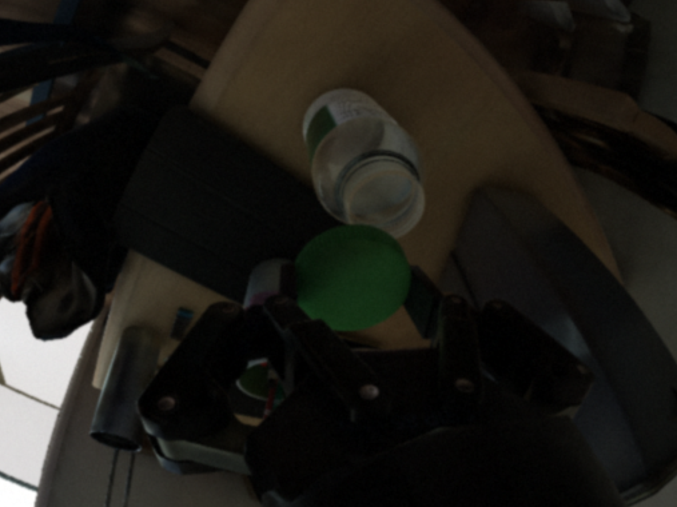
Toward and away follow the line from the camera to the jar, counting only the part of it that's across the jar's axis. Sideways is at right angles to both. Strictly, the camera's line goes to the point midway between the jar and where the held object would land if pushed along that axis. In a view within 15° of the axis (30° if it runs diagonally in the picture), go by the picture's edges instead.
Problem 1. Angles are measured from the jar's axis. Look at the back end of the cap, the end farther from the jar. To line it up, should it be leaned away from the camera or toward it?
Away

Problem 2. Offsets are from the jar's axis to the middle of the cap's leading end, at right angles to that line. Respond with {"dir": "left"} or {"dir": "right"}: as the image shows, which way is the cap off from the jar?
{"dir": "left"}

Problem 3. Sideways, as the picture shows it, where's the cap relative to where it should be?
Too far left

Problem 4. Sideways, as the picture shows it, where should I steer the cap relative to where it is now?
Further right

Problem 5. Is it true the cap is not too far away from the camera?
No
